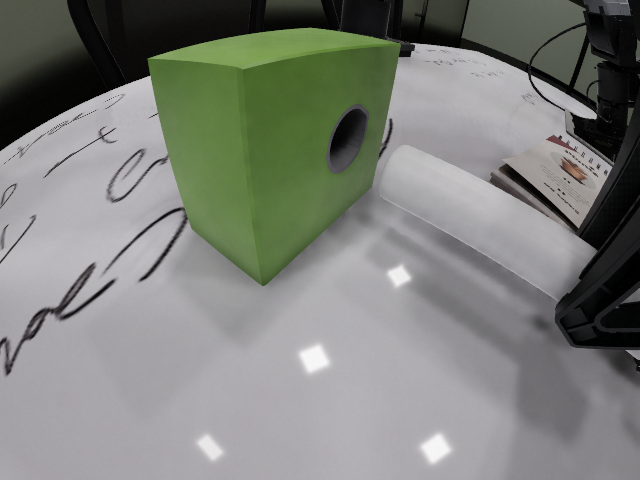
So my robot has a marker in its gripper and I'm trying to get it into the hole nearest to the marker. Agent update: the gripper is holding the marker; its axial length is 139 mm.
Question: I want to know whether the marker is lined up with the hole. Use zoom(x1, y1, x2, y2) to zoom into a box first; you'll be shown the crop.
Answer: zoom(290, 60, 610, 380)
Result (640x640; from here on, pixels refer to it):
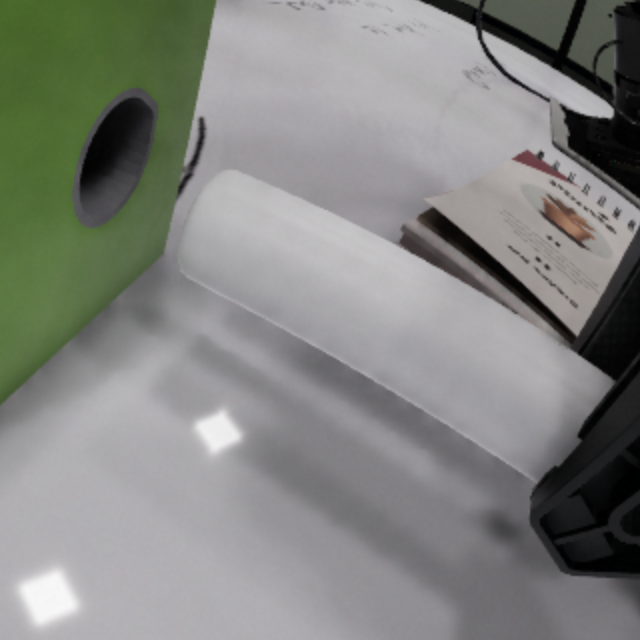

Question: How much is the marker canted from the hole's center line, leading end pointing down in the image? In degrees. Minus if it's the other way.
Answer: 0

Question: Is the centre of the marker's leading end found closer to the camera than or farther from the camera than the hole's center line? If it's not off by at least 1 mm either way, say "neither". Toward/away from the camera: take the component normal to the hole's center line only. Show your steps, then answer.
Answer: Leading end at x=203, y=220, hole at x=119, y=157
Gap along the axis ≈ 11.5 mm
Pushed straight in, it lands at x=135, y=189
Its miss has a component of 27.8 px farther from the camera
Scale that way ≈ 2.85 px/mm
Offset = 27.8 / 2.85 = 9.8 mm
Final answer: Farther

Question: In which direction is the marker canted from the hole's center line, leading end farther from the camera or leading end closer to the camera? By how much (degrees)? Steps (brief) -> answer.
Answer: If it were straight, the marker would be seen about 75° from end-on
It's seen about 70° from end-on
Its rear end leans 75 - 70 = 5° closer to the camera, so its leading end points farther from the camera
Final answer: 5° farther
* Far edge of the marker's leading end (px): x=220, y=227
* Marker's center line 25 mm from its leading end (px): x=362, y=299
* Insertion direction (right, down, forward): [-0.80, -0.48, 0.36]
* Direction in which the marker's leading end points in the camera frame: [-0.76, -0.48, 0.43]
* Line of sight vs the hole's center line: 65°
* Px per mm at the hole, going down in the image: 7.3
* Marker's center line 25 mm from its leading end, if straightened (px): x=361, y=300
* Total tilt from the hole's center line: 5°
